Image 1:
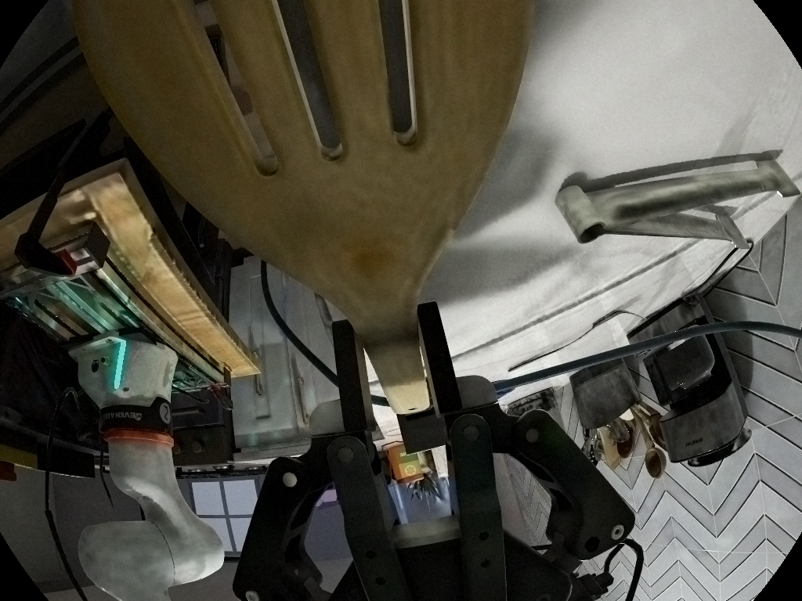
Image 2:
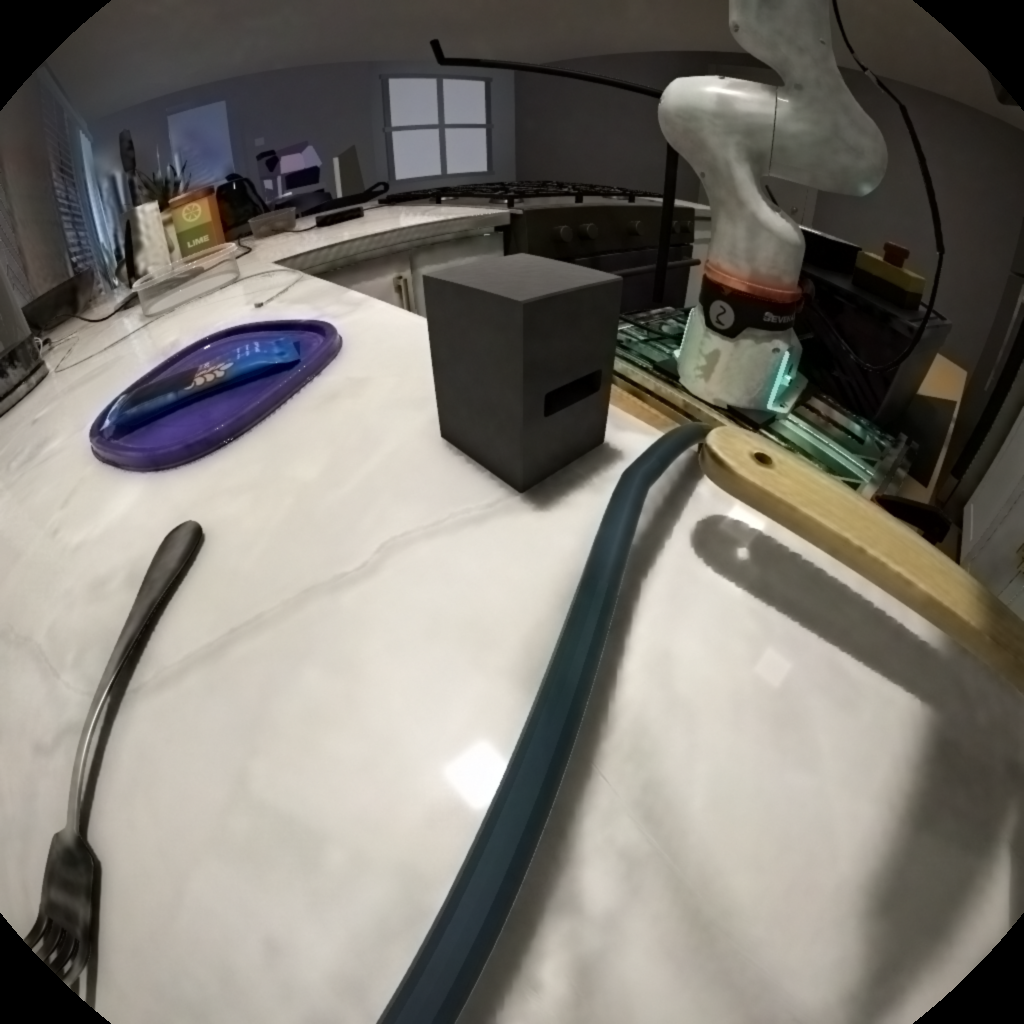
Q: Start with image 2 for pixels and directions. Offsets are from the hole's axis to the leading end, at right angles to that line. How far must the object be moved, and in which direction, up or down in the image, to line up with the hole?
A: 5.6 mm down
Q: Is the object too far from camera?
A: Yes
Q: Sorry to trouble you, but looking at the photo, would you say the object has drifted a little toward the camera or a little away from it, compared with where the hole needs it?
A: away
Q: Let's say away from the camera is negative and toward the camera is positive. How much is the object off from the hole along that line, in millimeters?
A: -7.5 mm
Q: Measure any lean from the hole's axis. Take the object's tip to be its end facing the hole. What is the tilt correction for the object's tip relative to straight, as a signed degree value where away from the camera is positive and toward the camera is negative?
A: +4°
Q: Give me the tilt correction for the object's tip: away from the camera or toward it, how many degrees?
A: Away from the camera, 4°
